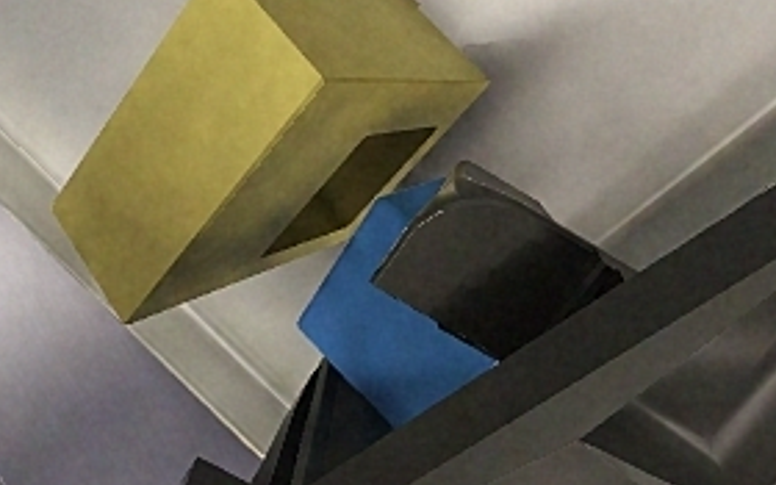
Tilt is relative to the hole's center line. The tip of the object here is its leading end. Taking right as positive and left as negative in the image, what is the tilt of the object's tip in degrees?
-7.8°
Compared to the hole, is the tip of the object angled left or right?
Left.
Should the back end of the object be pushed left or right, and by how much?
Left, 7.8°
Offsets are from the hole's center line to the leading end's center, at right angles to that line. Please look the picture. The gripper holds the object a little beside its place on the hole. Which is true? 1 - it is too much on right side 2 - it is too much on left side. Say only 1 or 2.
2
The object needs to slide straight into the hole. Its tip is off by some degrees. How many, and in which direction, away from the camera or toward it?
4.6 degrees, away from the camera.
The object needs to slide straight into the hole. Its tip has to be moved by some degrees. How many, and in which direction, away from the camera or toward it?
4.6 degrees, toward the camera.
